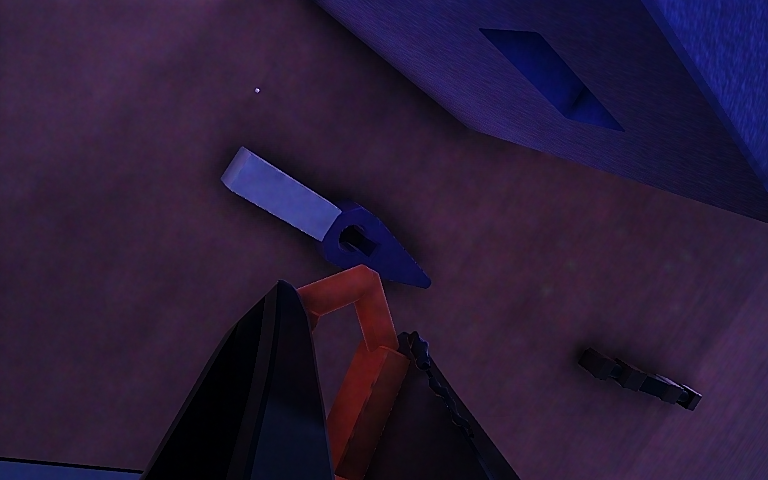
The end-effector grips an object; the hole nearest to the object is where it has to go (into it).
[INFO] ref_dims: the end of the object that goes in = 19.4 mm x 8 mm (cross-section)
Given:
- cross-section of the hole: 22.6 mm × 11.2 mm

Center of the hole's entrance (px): [554, 82]
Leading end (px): [369, 268]
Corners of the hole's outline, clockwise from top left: [476, 28], [538, 32], [627, 132], [566, 118]
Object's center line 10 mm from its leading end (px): [339, 335]
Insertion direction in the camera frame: [0.52, -0.85, -0.07]
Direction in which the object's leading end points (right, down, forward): [0.39, -0.89, 0.24]
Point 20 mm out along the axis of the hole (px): [474, 210]
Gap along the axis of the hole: 34.4 mm
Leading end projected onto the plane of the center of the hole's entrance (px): [502, 50]
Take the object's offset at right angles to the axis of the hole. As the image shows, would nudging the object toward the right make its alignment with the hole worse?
No
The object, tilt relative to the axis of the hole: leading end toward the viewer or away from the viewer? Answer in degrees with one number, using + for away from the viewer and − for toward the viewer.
17.5
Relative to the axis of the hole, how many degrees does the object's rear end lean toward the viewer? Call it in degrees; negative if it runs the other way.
17.5
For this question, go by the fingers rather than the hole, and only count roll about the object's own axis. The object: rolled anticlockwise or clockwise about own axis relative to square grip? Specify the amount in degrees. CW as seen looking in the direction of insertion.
8.2° anticlockwise
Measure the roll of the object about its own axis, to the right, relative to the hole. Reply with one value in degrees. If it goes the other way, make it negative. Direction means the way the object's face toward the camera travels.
-10.4
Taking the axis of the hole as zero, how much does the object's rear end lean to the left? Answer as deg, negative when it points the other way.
-8.3
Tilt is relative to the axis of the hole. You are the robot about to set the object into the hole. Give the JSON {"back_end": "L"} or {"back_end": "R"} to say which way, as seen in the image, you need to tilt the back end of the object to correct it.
{"back_end": "L"}
